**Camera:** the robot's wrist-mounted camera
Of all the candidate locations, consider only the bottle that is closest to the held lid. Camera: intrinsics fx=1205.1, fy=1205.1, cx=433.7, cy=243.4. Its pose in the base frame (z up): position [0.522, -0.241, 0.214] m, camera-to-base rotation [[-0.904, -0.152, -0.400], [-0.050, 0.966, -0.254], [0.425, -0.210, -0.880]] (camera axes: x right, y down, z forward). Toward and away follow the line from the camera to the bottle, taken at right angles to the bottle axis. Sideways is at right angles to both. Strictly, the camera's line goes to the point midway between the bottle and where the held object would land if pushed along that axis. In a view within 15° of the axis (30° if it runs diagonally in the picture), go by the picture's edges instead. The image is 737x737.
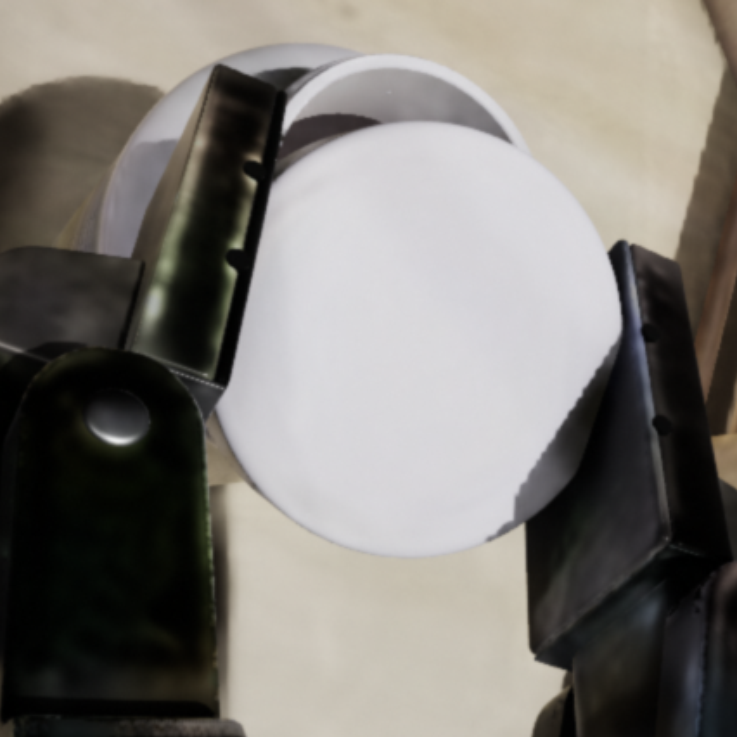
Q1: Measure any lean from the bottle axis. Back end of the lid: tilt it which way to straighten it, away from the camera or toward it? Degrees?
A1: Away from the camera, 11.5°

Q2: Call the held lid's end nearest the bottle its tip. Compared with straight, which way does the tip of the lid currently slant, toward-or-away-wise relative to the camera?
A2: Away from the camera

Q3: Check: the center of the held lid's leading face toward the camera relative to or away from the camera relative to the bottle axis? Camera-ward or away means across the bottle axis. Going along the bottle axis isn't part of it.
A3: toward

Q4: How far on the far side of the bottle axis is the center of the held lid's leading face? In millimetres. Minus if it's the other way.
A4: -12.2

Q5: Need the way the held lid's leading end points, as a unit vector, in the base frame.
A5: [-0.10, -0.22, -0.97]

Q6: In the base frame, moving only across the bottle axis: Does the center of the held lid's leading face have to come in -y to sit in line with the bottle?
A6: yes

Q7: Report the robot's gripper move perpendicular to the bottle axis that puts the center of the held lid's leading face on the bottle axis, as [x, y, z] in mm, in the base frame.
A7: [-4.5, -15.8, 0.0]
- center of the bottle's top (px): [412, 203]
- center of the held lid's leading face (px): [391, 331]
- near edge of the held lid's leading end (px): [202, 419]
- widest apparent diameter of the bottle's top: 321 px
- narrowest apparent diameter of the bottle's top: 281 px
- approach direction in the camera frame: [-0.43, 0.21, 0.88]
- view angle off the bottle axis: 28.3°
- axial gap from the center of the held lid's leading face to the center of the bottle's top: 7.3 mm
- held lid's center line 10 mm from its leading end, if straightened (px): [434, 315]
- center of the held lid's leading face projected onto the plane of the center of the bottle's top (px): [363, 341]
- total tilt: 13.7°
